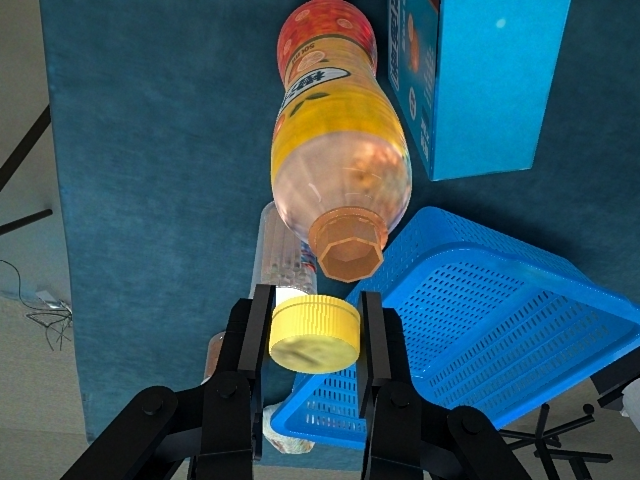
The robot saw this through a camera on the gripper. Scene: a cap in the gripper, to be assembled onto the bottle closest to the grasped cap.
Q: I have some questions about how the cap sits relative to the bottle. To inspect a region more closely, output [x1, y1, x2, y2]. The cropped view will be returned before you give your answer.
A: [220, 170, 430, 380]
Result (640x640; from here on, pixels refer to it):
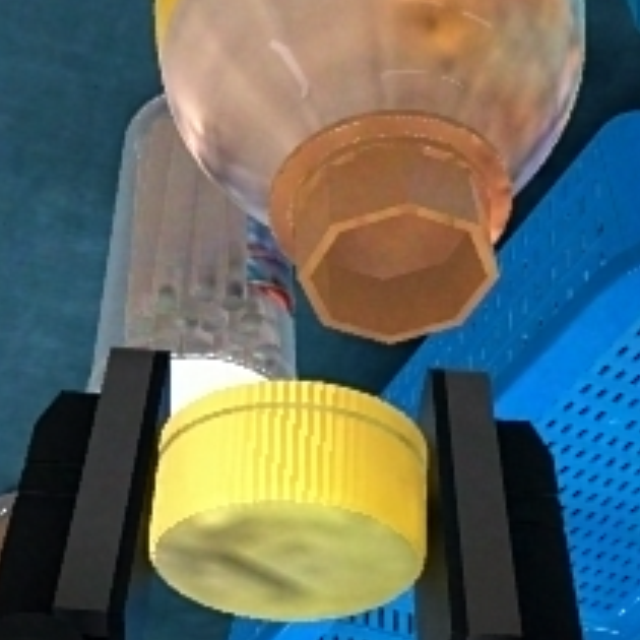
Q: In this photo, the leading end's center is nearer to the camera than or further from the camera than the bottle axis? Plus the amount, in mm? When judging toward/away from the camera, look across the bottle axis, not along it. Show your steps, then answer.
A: Leading end at (293, 452), bottle at (398, 277)
Gap along the axis ≈ 22.9 mm
Pushed straight on, it lands at (284, 303)
Its miss has a component of 14.7 px further from the camera
Scale that way ≈ 5.46 px/mm
Offset = 14.7 / 5.46 = 2.7 mm
=> 2.7 mm further
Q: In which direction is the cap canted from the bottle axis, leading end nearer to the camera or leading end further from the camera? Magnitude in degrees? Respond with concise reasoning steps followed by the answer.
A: Leading end at (293, 452)
10 mm back along its center line: (289, 533)
If it were straight, that would be at (297, 528)
The difference has a component of 5.2 px further from the camera
At about 5.19 px/mm, that's 5.2 / 5.19 = 1.0 mm
Its back end leans asin(1.0 / 10) = 6° that way, so its leading end points nearer to the camera
=> 6° nearer
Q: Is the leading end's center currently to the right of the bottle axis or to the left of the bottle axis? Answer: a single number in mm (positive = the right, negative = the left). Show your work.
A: Leading end at (293, 452), bottle at (398, 277)
Gap along the axis ≈ 22.9 mm
Pushed straight on, it lands at (284, 303)
Its miss has a component of 116.4 px to the left
Scale that way ≈ 8.02 px/mm
Offset = 116.4 / 8.02 = 14.5 mm
=> -14.5
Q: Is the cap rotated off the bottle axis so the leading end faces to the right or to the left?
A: right
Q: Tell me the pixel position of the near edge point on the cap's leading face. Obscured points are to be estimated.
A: (279, 378)
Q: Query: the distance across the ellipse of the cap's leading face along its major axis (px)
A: 269
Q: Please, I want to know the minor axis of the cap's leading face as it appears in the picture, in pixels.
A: 136
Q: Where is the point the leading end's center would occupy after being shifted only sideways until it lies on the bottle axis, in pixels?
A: (419, 425)
